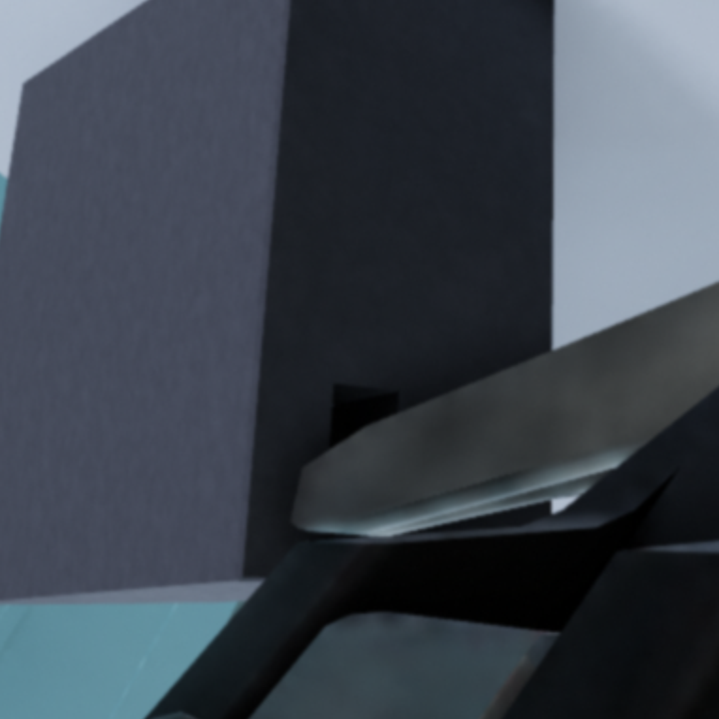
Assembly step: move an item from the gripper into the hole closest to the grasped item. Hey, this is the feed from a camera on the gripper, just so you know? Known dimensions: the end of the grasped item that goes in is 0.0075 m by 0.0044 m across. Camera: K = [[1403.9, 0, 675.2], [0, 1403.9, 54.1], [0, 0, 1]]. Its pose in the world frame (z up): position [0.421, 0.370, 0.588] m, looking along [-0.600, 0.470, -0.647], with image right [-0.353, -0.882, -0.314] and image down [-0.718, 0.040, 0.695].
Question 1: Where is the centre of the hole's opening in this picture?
x=363, y=449
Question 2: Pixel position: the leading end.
x=311, y=502
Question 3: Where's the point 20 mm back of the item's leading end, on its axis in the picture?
x=522, y=436
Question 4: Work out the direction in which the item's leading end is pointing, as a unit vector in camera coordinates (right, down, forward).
[-0.74, 0.36, 0.56]
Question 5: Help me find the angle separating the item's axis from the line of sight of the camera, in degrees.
36.3
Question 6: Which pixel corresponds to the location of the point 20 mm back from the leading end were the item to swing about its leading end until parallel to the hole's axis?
x=505, y=473
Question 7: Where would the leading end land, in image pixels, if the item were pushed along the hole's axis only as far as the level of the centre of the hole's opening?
x=297, y=504
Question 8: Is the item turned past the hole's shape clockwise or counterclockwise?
clockwise
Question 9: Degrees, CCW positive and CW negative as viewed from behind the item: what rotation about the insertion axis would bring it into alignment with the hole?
13.8°
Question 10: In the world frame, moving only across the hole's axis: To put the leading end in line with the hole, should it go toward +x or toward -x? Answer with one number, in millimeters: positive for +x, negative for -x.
-2.3
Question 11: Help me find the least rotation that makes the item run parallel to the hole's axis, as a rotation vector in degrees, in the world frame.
[-7, -2, 0]
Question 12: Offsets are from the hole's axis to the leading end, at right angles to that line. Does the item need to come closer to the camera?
No.
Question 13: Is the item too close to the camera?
Yes.
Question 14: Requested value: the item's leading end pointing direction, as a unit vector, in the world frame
[-0.34, 0.93, 0.12]
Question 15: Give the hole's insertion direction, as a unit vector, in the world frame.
[-0.35, 0.94, 0.00]
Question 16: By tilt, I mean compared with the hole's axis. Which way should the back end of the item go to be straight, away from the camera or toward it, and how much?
Toward the camera, 4.7 degrees.
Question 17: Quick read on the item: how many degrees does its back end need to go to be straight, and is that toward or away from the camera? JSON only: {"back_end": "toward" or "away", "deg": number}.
{"back_end": "toward", "deg": 4.7}
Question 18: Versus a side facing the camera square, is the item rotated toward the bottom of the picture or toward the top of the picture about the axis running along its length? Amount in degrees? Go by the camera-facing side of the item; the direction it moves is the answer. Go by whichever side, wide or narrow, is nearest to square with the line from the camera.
30.4° up
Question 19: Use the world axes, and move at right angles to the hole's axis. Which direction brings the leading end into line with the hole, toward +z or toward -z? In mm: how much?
5.6 mm -z
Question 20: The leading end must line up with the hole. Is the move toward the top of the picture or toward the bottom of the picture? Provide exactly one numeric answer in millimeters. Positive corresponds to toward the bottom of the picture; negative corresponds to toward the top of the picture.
-2.8
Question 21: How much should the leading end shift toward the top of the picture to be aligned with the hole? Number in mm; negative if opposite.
+2.8
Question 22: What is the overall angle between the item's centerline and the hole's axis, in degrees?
7.0
